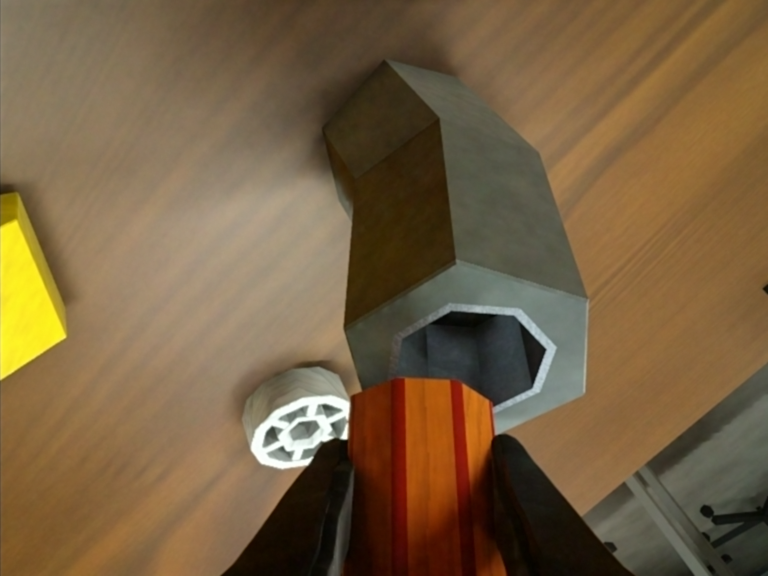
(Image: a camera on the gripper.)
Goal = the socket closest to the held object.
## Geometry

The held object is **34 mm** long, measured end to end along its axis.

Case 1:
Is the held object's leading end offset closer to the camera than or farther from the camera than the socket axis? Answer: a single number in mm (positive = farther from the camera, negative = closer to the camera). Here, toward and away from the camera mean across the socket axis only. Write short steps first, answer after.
Leading end at (417, 410), socket at (469, 364)
Gap along the axis ≈ 7.4 mm
Pushed straight in, it lands at (416, 374)
Its miss has a component of 6.1 px farther from the camera
Scale that way ≈ 4.23 px/mm
Offset = 6.1 / 4.23 = 1.4 mm
Answer: 1.4

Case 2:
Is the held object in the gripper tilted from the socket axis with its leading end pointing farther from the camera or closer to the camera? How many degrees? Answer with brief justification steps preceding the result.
If it were straight, the held object would be seen about 51° from end-on
It's seen about 64° from end-on
Its back end leans 64 - 51 = 13° farther from the camera, so its leading end points closer to the camera
Answer: 13 deg closer

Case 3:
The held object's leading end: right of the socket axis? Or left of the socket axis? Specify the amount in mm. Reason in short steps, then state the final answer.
Leading end at (417, 410), socket at (469, 364)
Gap along the axis ≈ 7.4 mm
Pushed straight in, it lands at (416, 374)
Its miss has a component of 53.6 px left
Scale that way ≈ 6.29 px/mm
Offset = 53.6 / 6.29 = 8.5 mm
Answer: 8.5 mm left

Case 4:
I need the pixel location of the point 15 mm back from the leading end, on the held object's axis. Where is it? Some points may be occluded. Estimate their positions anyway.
(420, 509)

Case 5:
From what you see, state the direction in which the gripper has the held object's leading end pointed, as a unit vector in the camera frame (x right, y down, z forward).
[0.00, -0.80, 0.59]

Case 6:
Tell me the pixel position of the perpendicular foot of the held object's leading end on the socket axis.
(473, 401)
